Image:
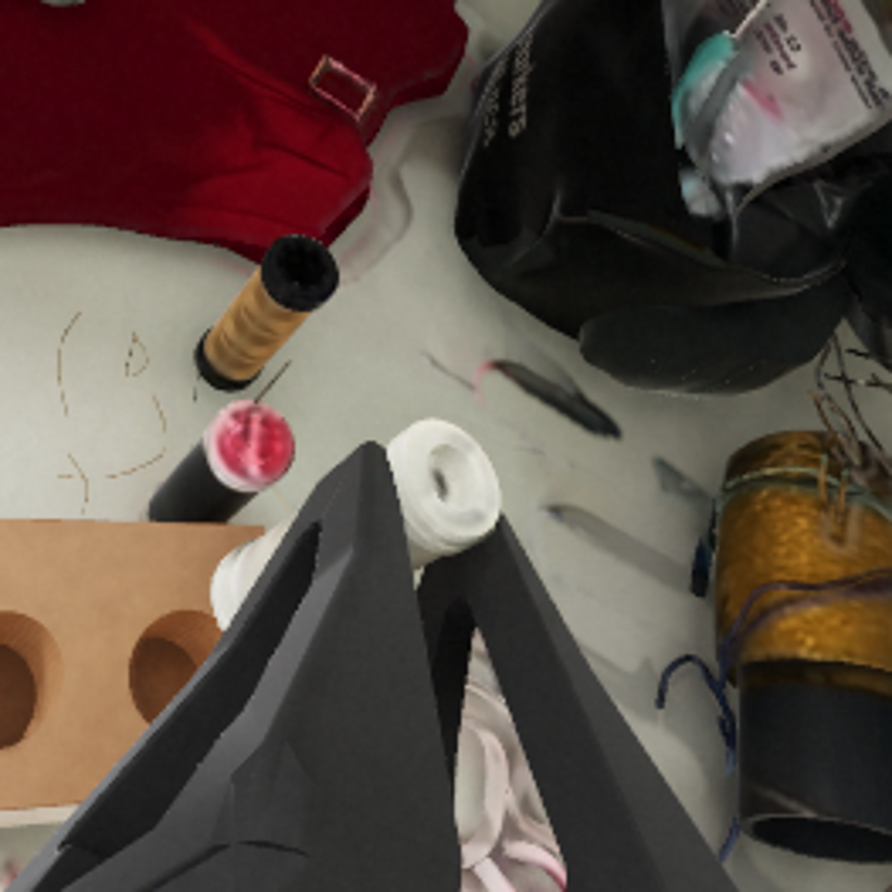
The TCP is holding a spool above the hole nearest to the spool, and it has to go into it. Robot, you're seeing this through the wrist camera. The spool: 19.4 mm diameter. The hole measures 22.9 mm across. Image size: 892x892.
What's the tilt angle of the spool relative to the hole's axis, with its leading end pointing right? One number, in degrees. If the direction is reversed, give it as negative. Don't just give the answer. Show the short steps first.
Leading end at (256,600)
50 mm back along its center line: (425,495)
If it were straight, that would be at (377,519)
The difference has a component of 52.4 px right
At about 6.02 px/mm, that's 52.4 / 6.02 = 8.7 mm
Its back end leans asin(8.7 / 50) = 10° that way, so its leading end points left
Answer: -10
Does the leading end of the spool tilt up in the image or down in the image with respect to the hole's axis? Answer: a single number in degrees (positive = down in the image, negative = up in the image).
6
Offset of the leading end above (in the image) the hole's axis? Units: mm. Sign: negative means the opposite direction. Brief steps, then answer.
Leading end at (256,600), hole at (186,671)
Gap along the axis ≈ 25.2 mm
Pushed straight in, it lands at (211,630)
Its miss has a component of 43.4 px up in the image
Scale that way ≈ 5.47 px/mm
Offset = 43.4 / 5.47 = 7.9 mm
Answer: 7.9
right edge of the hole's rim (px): (242,677)
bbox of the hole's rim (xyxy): [128, 609, 242, 738]
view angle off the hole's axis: 19°
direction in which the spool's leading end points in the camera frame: [-0.58, 0.56, 0.59]
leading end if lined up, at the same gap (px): (230,645)
